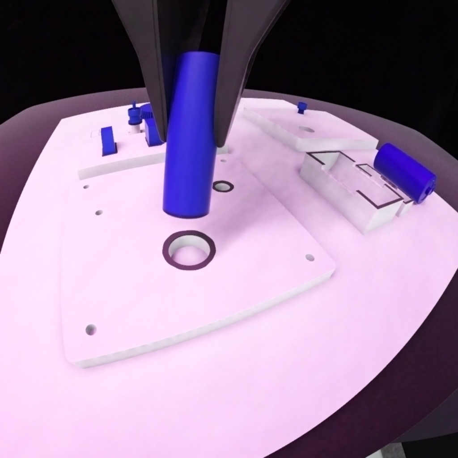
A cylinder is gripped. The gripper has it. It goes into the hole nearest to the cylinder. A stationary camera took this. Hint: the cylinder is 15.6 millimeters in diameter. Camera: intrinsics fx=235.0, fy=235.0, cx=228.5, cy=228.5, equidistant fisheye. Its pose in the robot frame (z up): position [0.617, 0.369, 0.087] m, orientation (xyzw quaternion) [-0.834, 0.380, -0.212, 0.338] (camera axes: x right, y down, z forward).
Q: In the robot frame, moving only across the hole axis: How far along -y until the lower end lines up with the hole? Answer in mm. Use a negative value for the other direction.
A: -2.1
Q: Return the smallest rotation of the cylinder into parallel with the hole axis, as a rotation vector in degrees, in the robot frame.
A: [11, -17, 0]
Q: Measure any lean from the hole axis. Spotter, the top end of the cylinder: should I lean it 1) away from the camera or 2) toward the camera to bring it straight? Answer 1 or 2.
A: 2
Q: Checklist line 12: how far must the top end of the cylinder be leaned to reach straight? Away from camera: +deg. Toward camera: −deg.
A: -19.6°
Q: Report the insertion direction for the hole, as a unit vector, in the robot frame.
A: [0.00, 0.00, -1.00]
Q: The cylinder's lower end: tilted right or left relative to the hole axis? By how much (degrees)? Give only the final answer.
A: Left, 5.3 degrees
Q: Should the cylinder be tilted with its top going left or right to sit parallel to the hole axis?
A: Left
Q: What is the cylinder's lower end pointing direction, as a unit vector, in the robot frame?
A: [-0.29, -0.18, -0.94]
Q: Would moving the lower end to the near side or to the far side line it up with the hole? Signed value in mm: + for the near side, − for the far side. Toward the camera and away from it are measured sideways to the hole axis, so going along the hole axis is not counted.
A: -3.5
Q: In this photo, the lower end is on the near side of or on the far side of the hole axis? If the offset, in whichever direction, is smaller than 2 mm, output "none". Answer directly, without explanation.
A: Near side
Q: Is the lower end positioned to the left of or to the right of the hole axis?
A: Left
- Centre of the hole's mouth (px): [189, 248]
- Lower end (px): [186, 210]
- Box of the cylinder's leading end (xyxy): [162, 203, 209, 219]
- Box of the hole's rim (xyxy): [168, 234, 210, 265]
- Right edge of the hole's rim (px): [210, 248]
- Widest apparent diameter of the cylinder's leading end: 47 px
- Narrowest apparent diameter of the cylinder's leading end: 16 px
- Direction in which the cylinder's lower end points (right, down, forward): [-0.13, 0.91, 0.39]
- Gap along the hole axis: 22.7 mm
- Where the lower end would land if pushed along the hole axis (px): [187, 255]
